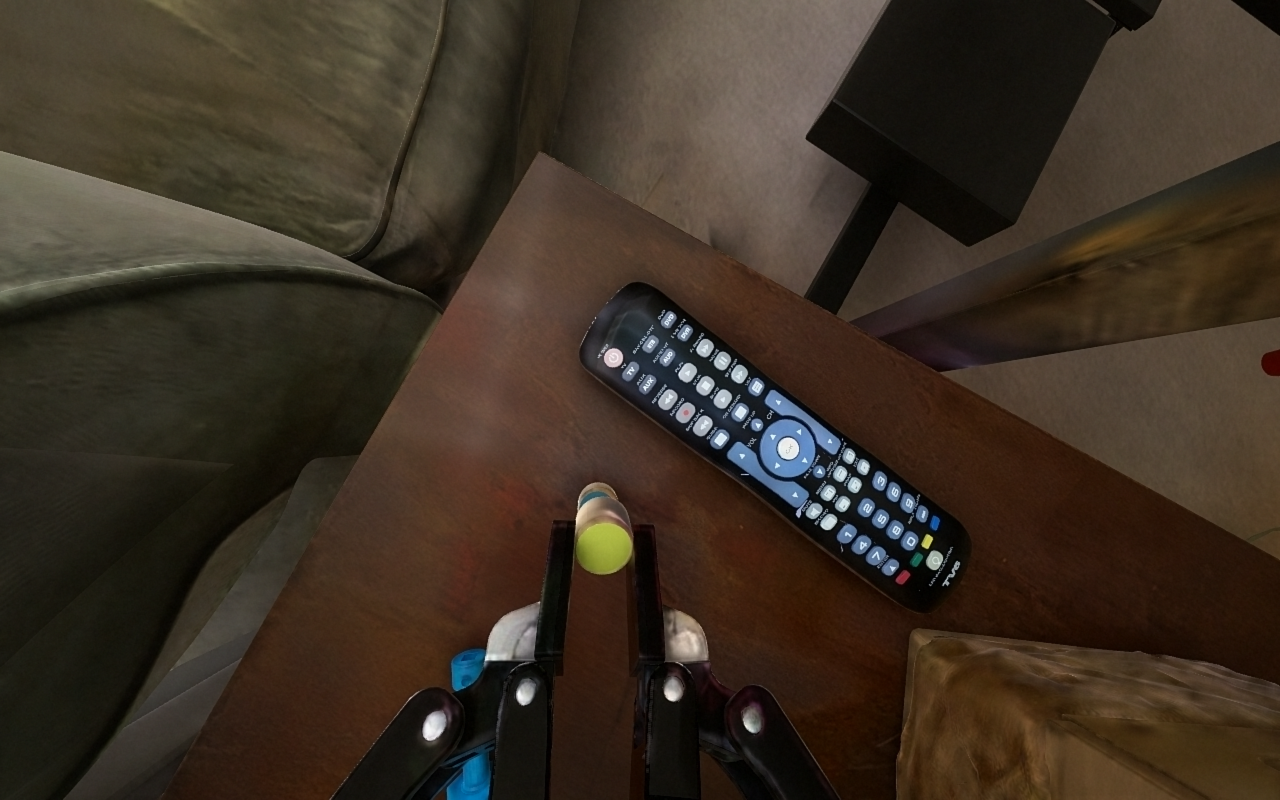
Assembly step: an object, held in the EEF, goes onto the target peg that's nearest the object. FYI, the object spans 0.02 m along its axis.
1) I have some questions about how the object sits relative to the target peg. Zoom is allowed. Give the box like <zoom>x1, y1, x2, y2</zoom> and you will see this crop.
<zoom>550, 460, 660, 570</zoom>
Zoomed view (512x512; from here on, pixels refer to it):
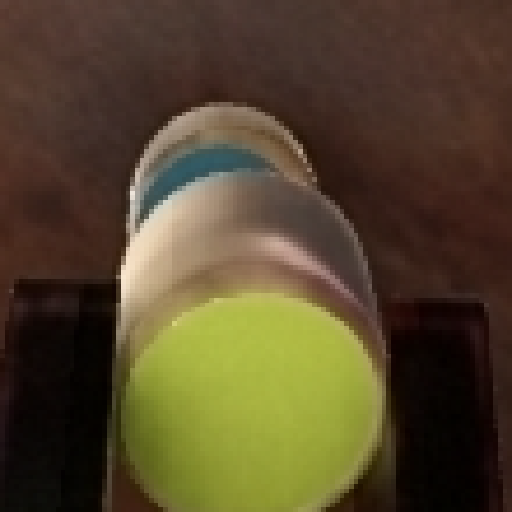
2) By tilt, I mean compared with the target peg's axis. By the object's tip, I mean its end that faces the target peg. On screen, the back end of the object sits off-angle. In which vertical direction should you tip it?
Up
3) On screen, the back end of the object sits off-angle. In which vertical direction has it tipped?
Down
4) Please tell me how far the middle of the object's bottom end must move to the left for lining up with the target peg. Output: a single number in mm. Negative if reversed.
0.1
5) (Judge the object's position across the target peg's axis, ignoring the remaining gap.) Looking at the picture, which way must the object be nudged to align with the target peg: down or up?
Down
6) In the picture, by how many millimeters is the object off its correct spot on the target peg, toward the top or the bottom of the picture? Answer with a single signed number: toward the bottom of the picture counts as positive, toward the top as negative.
-1.8 mm
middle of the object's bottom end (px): (244, 285)
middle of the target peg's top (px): (228, 227)
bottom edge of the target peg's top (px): (227, 329)
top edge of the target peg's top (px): (229, 127)
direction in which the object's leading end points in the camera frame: [-0.12, -0.11, 0.99]
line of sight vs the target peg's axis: 10 deg
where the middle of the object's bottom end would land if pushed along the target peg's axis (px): (230, 207)
